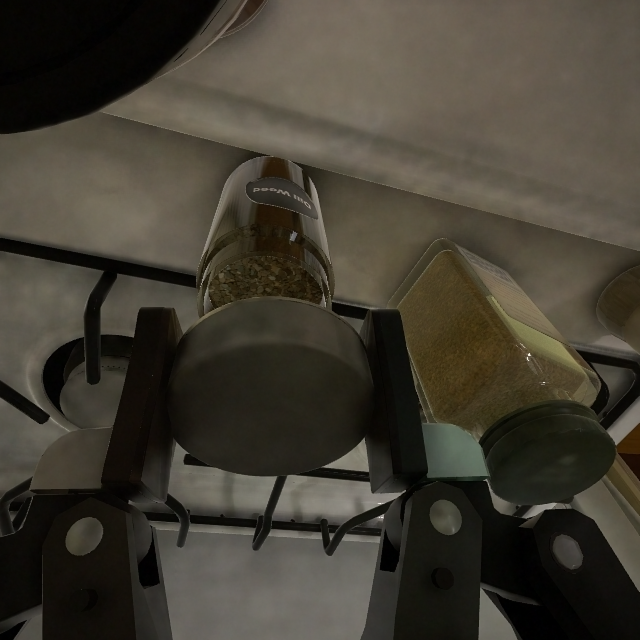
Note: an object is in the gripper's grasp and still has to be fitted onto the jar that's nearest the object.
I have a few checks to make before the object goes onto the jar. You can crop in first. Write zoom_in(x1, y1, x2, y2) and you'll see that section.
zoom_in(90, 210, 390, 510)
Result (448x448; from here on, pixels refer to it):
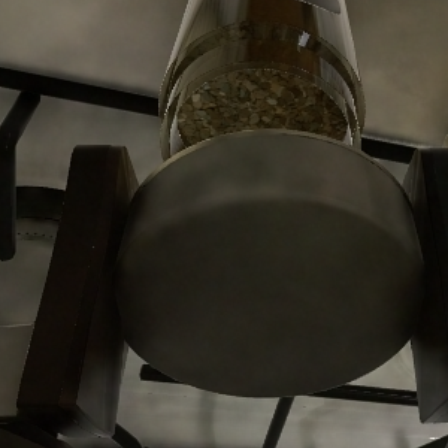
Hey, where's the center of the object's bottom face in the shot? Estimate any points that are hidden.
[273, 244]
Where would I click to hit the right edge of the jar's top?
[361, 154]
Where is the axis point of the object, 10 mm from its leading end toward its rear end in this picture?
[273, 294]
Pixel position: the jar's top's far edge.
[260, 226]
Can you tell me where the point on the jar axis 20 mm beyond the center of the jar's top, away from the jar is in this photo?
[258, 217]
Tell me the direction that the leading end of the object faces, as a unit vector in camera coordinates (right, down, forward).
[-0.08, -0.62, 0.78]
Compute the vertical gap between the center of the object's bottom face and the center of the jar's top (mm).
29.2
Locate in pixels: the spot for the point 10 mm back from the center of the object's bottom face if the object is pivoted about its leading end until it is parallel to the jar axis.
[272, 291]
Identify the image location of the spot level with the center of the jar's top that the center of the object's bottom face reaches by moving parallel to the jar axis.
[275, 141]
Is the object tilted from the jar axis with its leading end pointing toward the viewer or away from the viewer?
Toward
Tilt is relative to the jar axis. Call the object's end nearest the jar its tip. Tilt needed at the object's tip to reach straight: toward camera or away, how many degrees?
Away, 2.8°
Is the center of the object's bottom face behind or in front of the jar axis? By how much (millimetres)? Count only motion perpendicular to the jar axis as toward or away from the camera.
2.5 mm in front
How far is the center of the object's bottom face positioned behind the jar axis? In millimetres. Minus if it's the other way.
-2.5
